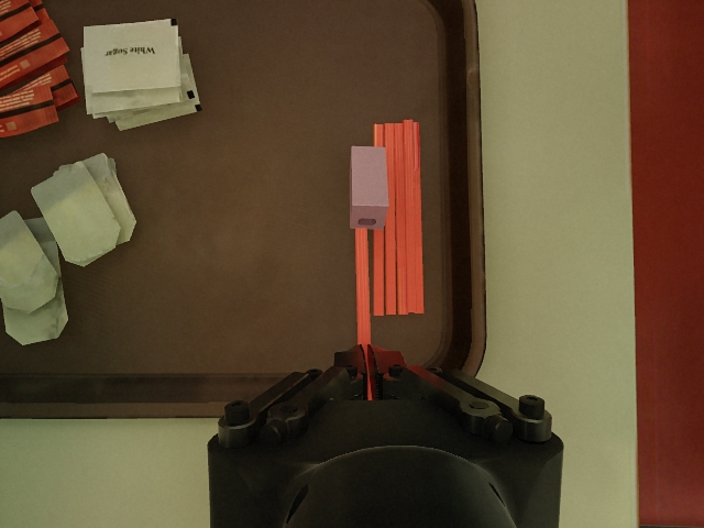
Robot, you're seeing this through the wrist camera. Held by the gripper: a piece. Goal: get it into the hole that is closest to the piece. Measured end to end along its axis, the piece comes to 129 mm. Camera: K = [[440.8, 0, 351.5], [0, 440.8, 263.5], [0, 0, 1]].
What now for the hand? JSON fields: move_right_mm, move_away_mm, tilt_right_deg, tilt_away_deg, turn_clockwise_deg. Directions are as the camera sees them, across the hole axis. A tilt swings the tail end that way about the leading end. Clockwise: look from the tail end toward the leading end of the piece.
{"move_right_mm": 3.3, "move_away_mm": 7.8, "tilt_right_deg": 0, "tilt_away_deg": -14, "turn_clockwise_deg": 0}
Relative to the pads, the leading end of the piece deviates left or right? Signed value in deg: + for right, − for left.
0.1
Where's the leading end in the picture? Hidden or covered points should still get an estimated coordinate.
(361, 228)
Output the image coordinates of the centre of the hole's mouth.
(366, 221)
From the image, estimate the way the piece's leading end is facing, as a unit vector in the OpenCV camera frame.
[-0.02, -0.96, 0.26]
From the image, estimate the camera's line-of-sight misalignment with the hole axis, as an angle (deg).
55.8°
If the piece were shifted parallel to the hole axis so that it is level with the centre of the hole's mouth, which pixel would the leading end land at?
(360, 214)
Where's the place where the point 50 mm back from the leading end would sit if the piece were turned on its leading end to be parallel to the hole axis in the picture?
(363, 313)
